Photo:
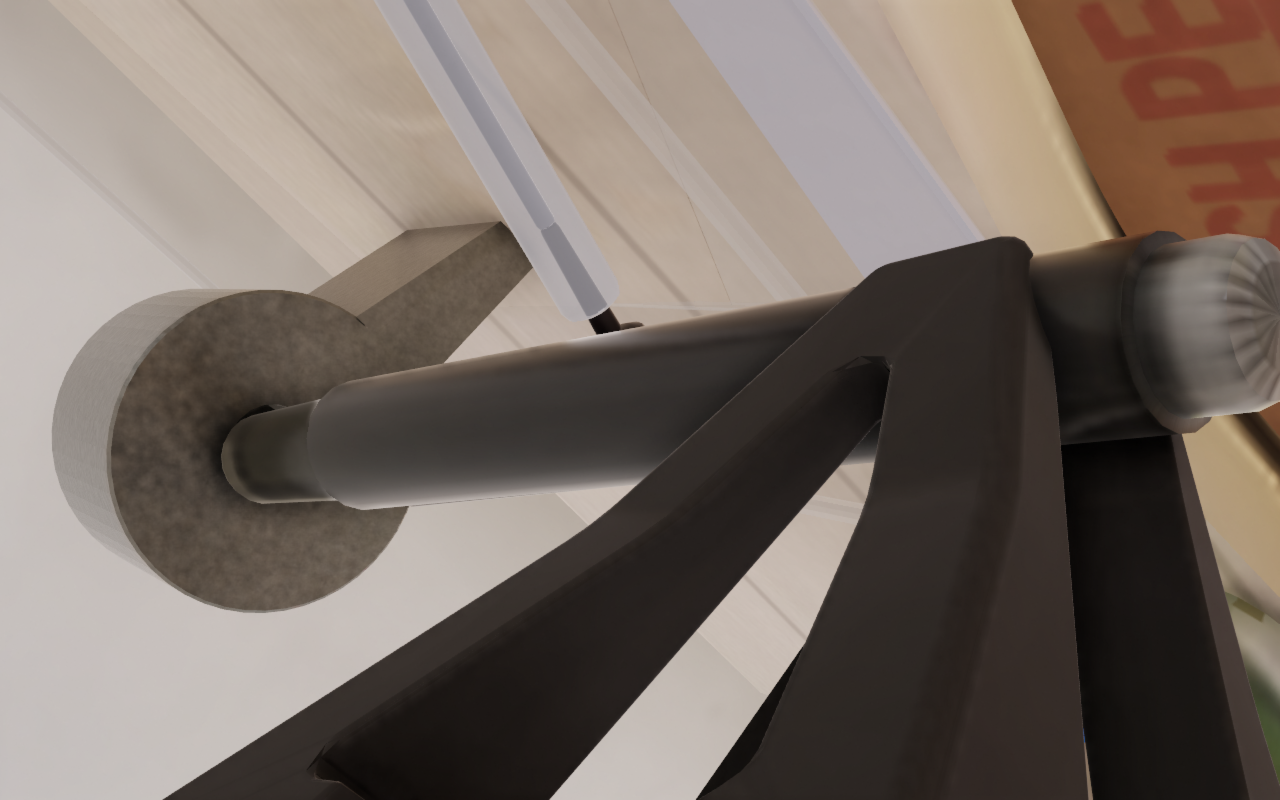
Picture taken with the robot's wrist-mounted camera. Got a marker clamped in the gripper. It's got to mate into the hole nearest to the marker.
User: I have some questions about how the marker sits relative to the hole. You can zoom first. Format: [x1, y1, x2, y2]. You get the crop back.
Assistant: [140, 290, 460, 610]
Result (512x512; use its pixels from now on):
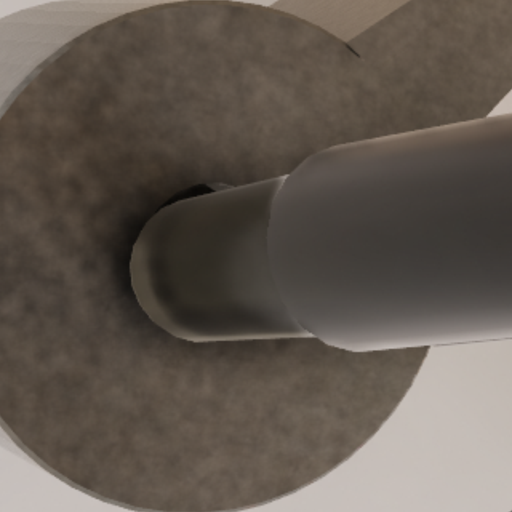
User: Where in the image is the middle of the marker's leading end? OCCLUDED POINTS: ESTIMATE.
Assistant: (183, 273)
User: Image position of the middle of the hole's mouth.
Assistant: (214, 260)
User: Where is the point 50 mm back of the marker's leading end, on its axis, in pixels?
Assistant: (478, 232)
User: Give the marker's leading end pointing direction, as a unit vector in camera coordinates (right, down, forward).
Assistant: [-0.64, 0.09, 0.77]
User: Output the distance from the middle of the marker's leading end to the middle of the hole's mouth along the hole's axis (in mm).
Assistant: 1.5 mm
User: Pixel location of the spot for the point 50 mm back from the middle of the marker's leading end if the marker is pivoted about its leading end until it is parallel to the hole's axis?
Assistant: (409, 339)
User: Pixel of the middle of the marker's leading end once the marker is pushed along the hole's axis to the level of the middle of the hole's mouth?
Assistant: (177, 271)
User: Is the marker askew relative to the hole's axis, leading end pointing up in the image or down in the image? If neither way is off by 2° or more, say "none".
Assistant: Down
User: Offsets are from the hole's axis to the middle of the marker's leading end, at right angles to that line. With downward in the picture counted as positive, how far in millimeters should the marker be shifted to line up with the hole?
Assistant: -1.9 mm
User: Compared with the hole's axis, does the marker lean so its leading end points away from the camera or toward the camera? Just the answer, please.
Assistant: Toward
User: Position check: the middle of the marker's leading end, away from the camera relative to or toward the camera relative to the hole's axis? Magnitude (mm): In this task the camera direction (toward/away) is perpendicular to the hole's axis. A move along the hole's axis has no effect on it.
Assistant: Toward, 3.0 mm
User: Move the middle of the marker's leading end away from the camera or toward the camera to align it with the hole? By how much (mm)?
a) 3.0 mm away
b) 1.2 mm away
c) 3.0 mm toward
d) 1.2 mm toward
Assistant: a
